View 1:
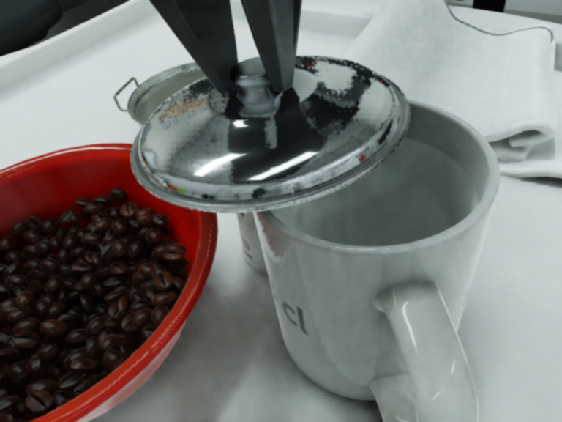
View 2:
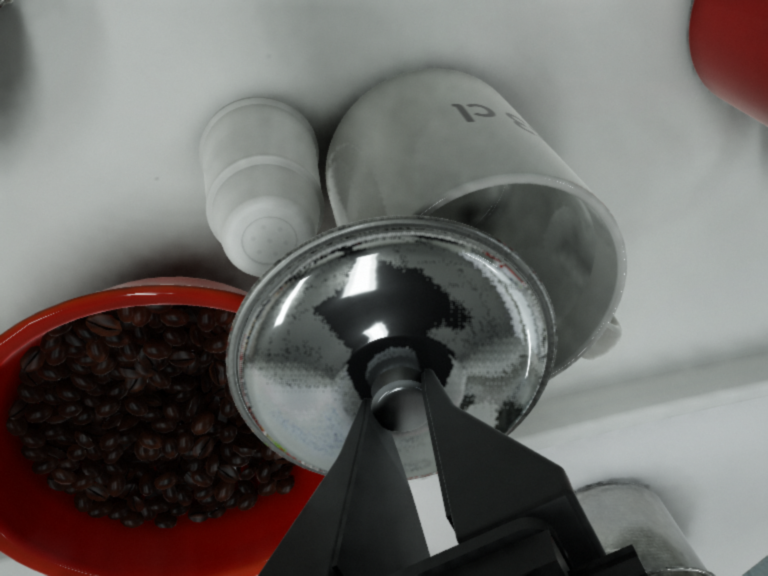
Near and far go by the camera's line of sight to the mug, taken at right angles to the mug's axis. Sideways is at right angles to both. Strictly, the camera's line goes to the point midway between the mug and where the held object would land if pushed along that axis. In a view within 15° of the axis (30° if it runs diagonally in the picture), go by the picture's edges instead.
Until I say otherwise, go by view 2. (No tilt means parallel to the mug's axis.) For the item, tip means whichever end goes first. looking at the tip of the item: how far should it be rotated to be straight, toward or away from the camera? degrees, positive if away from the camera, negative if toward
-2°
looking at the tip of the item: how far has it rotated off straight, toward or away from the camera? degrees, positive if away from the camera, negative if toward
+2°
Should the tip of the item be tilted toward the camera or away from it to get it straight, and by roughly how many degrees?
Toward the camera, 2°
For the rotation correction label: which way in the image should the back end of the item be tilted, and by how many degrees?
Right, 4°
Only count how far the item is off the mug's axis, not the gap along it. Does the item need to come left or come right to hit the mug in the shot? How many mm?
Right, 35 mm
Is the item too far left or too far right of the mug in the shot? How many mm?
Left, 35 mm
